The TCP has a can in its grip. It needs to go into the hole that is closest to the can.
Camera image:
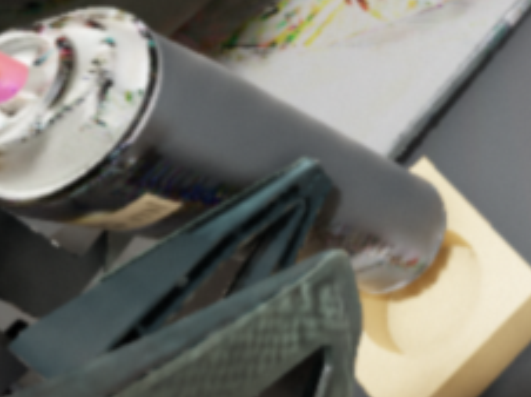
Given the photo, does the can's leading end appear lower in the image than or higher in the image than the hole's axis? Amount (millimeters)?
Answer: Higher, 23 mm

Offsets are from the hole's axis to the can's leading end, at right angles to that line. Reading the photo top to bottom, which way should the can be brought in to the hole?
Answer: Toward the bottom

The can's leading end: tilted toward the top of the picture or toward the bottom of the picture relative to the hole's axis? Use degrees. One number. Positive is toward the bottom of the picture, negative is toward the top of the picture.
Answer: -4

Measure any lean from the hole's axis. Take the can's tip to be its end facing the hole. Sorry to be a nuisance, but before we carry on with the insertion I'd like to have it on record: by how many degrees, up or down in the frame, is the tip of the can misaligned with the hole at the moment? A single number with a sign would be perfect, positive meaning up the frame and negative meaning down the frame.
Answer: +4°

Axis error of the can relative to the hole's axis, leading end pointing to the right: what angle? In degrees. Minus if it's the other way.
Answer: 7

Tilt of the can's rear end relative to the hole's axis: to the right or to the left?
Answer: Left
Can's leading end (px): [390, 231]
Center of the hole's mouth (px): [419, 288]
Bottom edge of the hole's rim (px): [408, 354]
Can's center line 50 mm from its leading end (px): [323, 206]
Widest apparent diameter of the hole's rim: 138 px
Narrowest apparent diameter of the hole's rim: 113 px
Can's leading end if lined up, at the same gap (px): [413, 284]
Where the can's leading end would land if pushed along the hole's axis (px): [396, 235]
